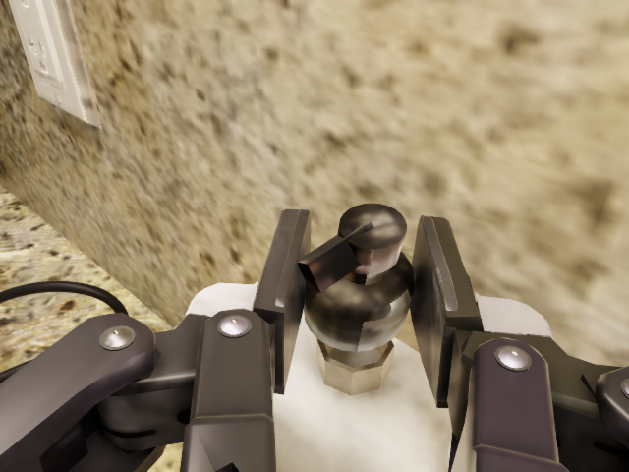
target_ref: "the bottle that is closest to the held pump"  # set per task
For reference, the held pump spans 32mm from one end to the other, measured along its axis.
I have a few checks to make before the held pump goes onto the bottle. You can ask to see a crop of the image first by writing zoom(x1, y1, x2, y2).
zoom(220, 162, 530, 472)
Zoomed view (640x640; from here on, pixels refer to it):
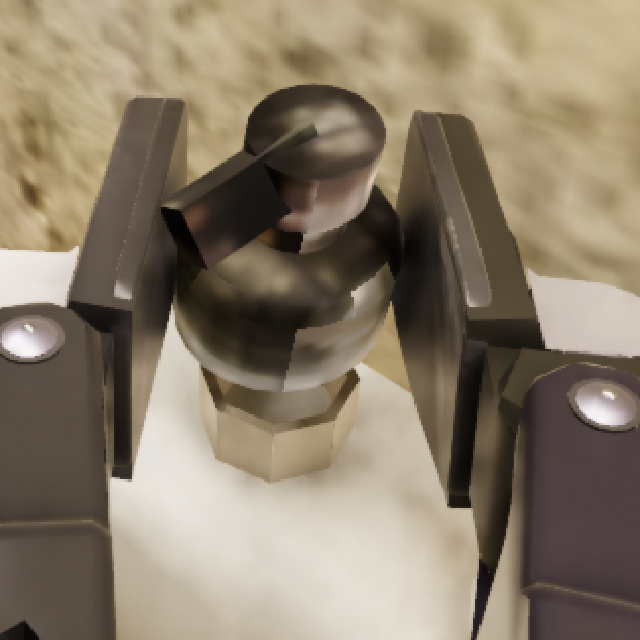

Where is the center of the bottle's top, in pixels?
(278, 371)

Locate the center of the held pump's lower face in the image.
(278, 306)

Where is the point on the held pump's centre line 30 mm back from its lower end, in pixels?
(315, 130)

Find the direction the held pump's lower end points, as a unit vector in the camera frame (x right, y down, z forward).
[-0.07, 0.68, 0.73]

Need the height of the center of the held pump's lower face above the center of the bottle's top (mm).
11.1 mm

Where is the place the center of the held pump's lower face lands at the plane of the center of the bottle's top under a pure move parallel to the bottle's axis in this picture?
(275, 371)

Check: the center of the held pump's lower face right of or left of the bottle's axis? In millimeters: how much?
left, 0.4 mm

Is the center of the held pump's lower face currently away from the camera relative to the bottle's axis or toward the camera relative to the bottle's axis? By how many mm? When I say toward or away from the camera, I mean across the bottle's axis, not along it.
toward, 0.1 mm

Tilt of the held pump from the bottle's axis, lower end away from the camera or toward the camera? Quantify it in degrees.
away, 11°

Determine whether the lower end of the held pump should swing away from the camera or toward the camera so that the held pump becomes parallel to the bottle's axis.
toward

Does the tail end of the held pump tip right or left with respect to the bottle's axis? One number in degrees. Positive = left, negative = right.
-5

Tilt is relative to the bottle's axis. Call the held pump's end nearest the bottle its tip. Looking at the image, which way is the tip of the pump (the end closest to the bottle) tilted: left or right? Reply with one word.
left
